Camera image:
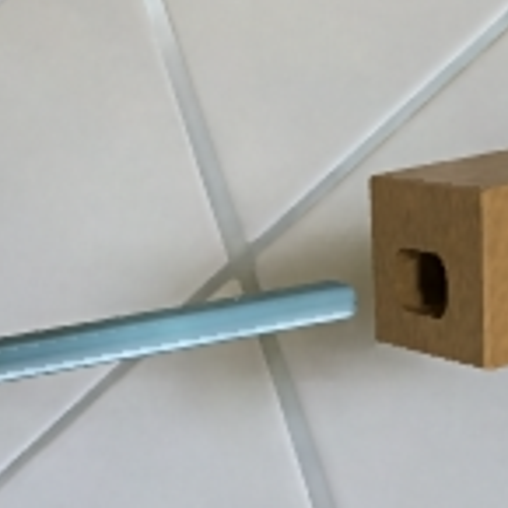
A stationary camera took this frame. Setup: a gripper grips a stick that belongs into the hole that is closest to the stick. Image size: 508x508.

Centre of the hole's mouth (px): (420,283)
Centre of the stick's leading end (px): (340,298)
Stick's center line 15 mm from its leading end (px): (164,330)
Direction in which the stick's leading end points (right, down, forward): [0.92, -0.22, 0.33]
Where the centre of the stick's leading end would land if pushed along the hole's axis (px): (420,281)

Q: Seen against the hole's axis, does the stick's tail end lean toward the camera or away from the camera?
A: Away

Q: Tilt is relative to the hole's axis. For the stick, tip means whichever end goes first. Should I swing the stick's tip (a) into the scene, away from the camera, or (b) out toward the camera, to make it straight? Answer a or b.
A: a
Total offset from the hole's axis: 0 mm
